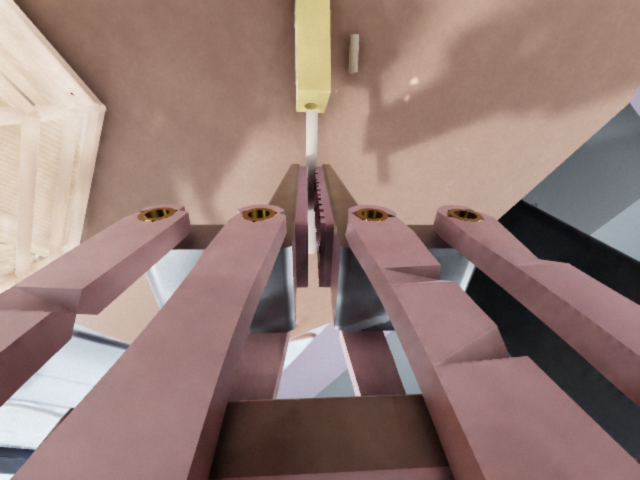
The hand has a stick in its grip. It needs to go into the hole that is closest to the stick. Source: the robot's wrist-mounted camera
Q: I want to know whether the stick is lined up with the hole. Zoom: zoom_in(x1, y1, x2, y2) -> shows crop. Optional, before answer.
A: zoom_in(260, 80, 360, 180)
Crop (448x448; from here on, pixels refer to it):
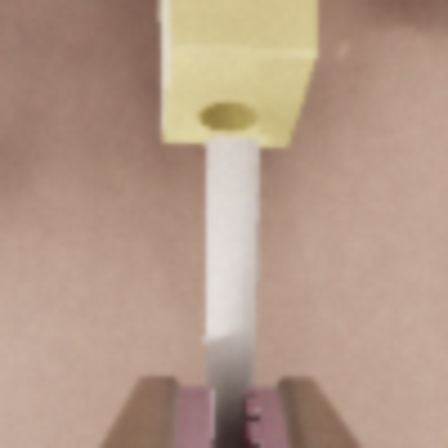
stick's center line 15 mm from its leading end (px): (230, 313)
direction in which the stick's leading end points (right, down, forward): [0.02, -0.96, -0.29]
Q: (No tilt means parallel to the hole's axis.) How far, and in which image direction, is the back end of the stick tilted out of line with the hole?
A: 2° to the left
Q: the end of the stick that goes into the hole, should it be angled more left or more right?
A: left
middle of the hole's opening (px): (228, 117)
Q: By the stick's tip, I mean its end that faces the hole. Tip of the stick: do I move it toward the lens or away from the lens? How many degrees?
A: Away from the lens, 13°
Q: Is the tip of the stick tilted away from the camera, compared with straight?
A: No
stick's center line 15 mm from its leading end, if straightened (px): (234, 306)
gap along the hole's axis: 3.6 mm
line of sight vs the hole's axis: 65°
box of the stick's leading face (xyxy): [206, 136, 258, 147]
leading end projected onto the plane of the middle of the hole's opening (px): (232, 102)
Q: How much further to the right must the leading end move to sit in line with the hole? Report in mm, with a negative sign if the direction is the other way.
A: -0.3
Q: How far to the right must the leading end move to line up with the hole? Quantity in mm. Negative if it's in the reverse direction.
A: -0.3
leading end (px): (232, 142)
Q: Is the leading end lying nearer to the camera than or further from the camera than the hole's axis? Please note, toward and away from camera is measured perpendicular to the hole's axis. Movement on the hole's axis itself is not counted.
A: nearer
